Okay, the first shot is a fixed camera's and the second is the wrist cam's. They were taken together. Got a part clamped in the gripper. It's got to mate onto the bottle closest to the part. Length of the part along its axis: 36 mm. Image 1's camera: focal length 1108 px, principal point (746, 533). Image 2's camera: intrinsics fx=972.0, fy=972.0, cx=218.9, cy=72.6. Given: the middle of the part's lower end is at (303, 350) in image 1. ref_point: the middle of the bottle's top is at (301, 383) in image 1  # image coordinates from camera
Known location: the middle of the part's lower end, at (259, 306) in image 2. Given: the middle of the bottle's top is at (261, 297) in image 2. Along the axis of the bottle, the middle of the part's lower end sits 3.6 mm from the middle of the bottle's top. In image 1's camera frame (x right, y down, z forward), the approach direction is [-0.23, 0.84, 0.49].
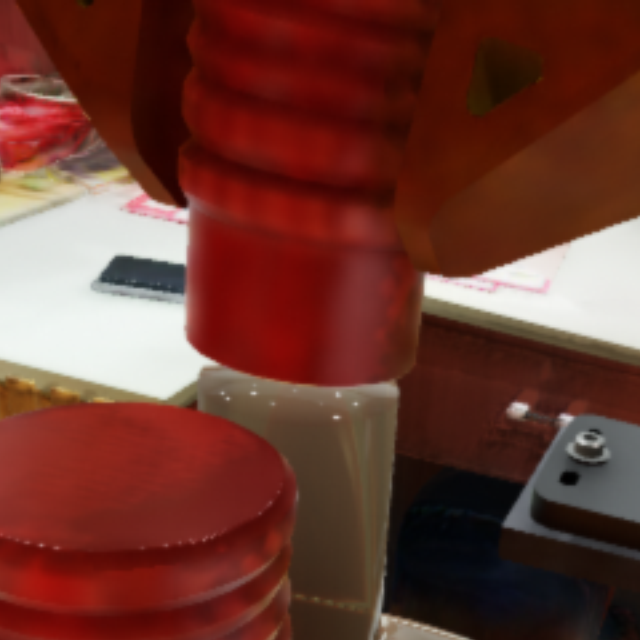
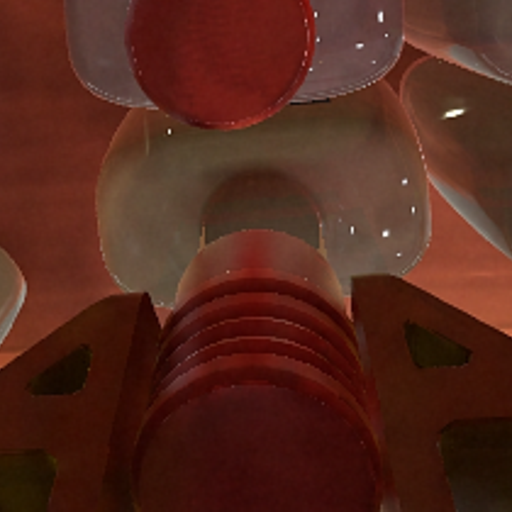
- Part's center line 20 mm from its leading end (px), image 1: (320, 139)
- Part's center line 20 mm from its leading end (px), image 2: (258, 391)
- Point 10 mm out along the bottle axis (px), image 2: (261, 327)
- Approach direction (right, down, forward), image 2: [0.05, -0.12, 0.99]
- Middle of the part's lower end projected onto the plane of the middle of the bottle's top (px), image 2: (259, 296)
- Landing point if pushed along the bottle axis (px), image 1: (302, 384)
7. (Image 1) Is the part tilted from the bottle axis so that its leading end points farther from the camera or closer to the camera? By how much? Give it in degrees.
4° closer
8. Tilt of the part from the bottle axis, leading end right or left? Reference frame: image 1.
Left
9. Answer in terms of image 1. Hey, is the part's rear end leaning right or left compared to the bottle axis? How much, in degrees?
2° right
